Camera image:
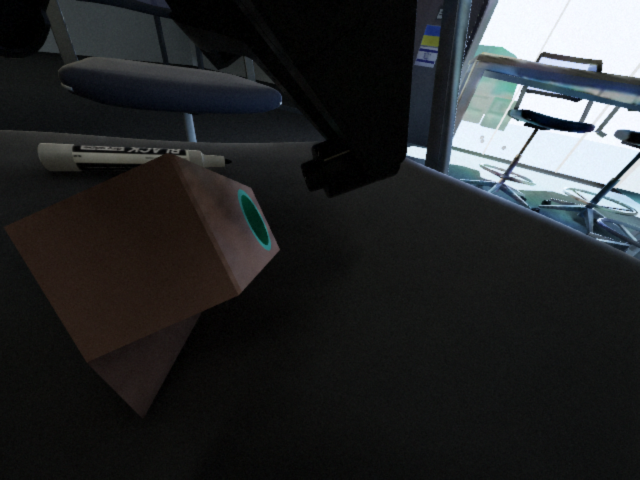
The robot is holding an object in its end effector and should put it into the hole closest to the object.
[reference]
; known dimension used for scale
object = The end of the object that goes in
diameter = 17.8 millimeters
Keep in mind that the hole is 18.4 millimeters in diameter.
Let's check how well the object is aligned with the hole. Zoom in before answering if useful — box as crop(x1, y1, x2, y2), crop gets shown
crop(160, 90, 400, 330)
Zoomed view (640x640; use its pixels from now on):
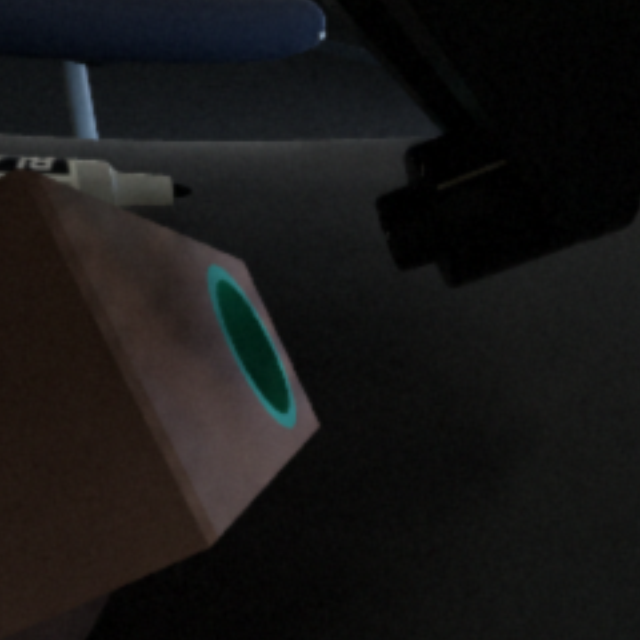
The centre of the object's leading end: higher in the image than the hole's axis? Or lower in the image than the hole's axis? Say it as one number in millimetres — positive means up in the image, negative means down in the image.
5.8
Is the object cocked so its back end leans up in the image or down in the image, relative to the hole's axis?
Down
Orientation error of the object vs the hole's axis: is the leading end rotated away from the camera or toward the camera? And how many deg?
1.4 deg toward
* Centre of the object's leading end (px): (386,236)
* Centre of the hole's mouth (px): (255,347)
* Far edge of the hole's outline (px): (268,339)
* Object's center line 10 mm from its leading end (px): (462,209)
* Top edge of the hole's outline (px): (221,279)
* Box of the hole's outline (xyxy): [216, 279, 289, 413]
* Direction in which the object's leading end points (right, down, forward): [-0.94, 0.34, -0.02]
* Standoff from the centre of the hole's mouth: 20.8 mm
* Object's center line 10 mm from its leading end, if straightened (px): (460,203)
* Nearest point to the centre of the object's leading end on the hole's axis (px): (405,280)
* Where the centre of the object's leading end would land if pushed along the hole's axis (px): (234,304)
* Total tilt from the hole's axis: 4.3 deg
